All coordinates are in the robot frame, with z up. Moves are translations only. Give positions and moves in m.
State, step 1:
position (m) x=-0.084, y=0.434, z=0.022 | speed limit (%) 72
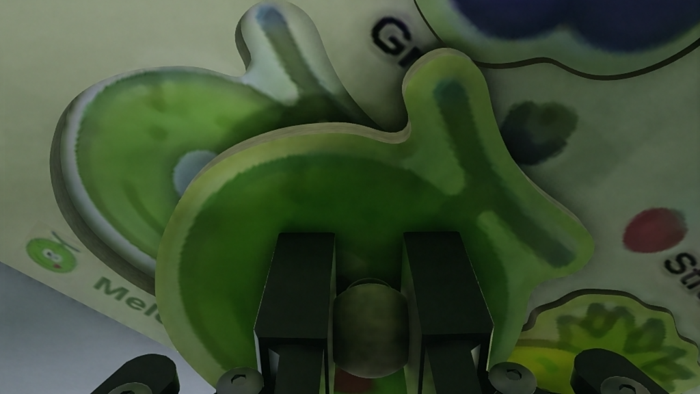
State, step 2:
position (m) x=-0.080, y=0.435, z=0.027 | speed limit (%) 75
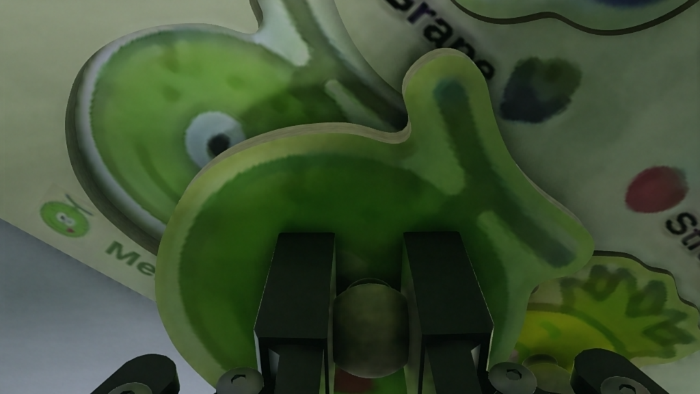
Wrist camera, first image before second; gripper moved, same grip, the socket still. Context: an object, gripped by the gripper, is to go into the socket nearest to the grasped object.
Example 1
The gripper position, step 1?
x=-0.084, y=0.434, z=0.022
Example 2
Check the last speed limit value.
75%
